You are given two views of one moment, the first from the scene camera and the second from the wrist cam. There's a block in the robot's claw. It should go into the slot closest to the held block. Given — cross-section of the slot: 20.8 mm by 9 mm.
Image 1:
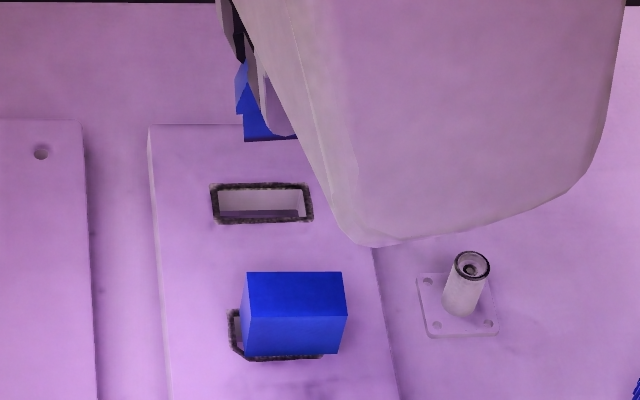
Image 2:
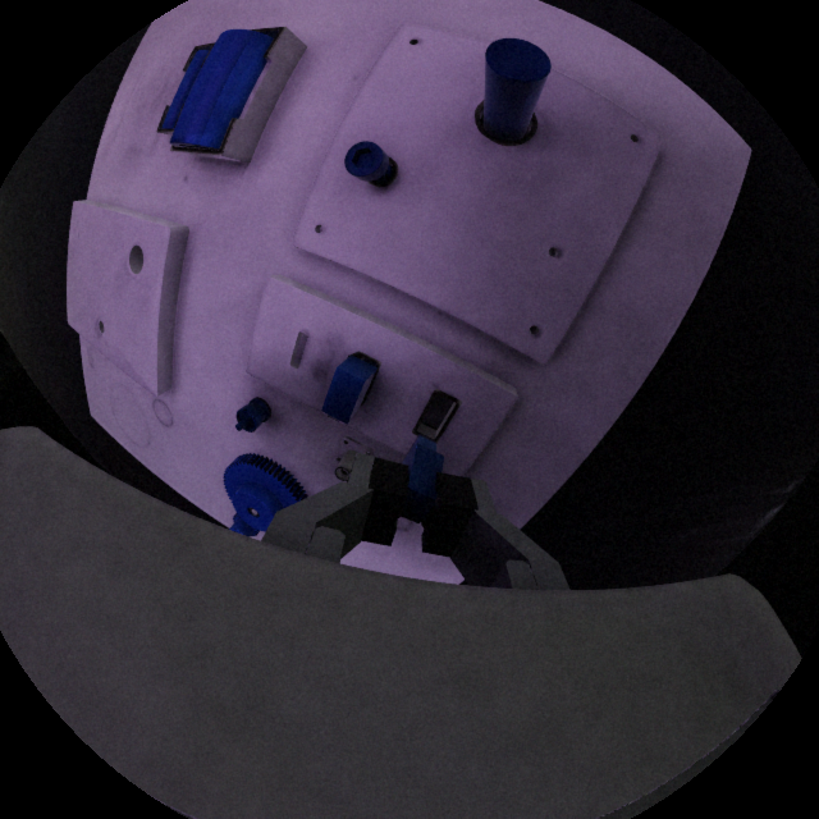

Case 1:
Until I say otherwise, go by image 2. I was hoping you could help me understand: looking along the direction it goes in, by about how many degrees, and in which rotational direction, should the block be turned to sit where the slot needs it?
3° counterclockwise
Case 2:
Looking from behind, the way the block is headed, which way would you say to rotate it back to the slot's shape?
Counterclockwise.
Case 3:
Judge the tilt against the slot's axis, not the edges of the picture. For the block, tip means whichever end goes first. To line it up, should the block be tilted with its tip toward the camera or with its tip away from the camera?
Tilt it 6° with its tip toward the camera.
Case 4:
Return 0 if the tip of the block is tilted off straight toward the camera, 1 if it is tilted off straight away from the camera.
1
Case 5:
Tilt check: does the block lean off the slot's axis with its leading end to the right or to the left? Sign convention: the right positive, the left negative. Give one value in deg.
-8
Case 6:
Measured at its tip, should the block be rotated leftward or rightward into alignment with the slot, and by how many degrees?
Rightward, 8°
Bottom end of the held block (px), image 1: (284, 130)
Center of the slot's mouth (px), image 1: (262, 202)
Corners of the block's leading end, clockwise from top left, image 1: (242, 123), (323, 117), (325, 137), (244, 143)
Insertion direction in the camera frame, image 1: [-0.14, 0.62, 0.78]
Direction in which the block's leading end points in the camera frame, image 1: [0.01, 0.69, 0.72]
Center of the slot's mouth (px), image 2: (435, 418)
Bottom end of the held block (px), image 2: (414, 457)
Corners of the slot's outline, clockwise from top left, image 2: (437, 393), (457, 403), (434, 440), (415, 431)
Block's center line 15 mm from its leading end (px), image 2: (414, 483)
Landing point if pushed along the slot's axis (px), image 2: (427, 416)
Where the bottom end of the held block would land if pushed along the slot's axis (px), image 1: (268, 214)
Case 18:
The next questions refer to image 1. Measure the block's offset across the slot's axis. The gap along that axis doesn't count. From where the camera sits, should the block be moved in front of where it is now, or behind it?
behind
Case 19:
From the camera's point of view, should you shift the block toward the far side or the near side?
The far side
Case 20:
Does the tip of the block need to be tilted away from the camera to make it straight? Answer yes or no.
yes
